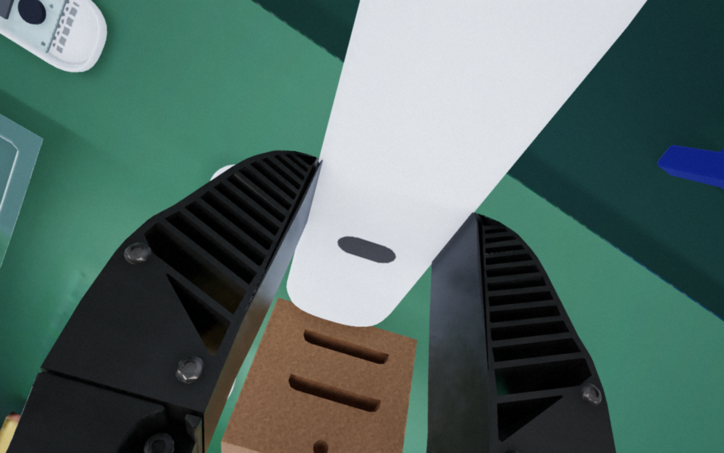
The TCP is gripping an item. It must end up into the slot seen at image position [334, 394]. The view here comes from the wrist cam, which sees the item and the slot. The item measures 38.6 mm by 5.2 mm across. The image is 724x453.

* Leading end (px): (329, 316)
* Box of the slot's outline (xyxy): [288, 373, 380, 411]
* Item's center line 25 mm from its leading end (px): (343, 290)
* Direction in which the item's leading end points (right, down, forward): [-0.25, 0.52, 0.82]
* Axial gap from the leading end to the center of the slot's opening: 27 mm
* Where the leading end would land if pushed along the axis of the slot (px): (318, 346)
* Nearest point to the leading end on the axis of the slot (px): (347, 367)
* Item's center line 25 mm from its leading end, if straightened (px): (341, 281)
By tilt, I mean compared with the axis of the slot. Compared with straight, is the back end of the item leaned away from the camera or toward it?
Toward the camera
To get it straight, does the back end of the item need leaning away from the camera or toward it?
Away from the camera
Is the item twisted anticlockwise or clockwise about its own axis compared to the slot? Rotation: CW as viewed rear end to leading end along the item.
Anticlockwise
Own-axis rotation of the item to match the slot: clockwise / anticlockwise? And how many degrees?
2° clockwise
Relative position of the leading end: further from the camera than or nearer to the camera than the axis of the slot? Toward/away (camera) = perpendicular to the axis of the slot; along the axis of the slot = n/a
Further
